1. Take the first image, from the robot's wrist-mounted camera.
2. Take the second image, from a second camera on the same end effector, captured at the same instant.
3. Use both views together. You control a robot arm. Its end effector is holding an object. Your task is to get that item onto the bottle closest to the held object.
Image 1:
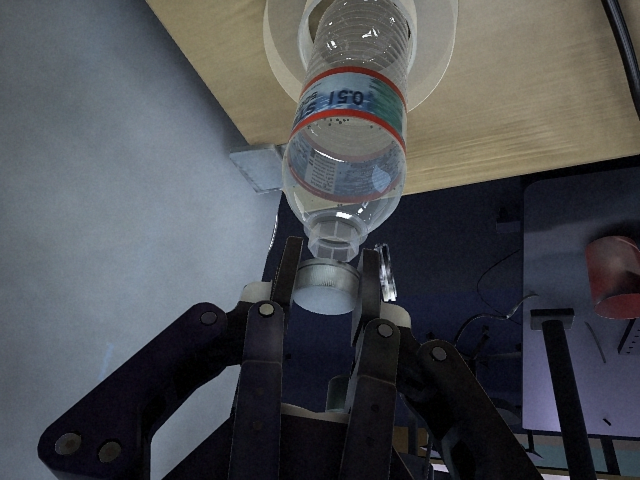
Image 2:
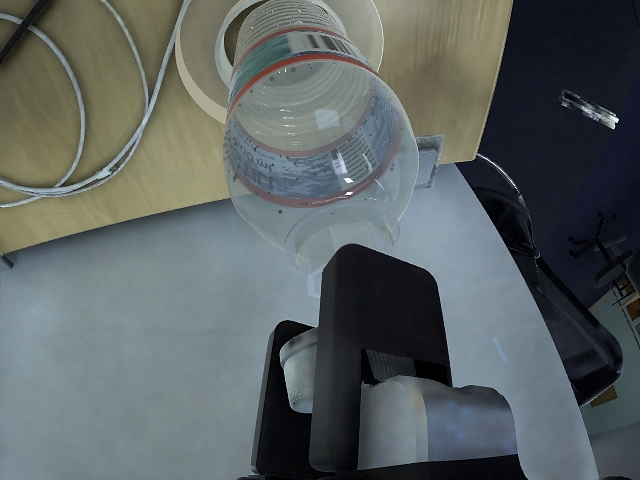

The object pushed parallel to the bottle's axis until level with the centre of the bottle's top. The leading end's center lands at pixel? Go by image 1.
(332, 244)

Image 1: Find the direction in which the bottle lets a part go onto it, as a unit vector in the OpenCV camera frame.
[0.13, -0.82, 0.56]

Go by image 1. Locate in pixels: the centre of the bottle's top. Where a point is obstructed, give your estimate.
(332, 250)

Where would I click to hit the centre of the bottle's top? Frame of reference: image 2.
(352, 279)

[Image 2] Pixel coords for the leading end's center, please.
(347, 344)

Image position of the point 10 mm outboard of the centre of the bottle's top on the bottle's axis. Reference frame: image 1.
(330, 268)

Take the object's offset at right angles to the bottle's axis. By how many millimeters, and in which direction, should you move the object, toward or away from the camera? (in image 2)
2 mm away from the camera

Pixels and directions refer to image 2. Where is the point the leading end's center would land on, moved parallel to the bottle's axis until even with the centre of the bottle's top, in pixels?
(332, 279)

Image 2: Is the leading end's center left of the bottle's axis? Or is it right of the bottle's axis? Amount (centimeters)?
left, 0.5 cm

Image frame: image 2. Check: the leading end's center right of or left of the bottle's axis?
left

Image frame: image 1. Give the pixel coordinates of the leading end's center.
(328, 275)

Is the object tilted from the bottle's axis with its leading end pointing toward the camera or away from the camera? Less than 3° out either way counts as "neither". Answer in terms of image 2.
neither

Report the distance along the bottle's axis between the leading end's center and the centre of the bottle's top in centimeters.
1.6 cm

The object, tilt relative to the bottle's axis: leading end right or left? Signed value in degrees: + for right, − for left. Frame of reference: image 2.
0
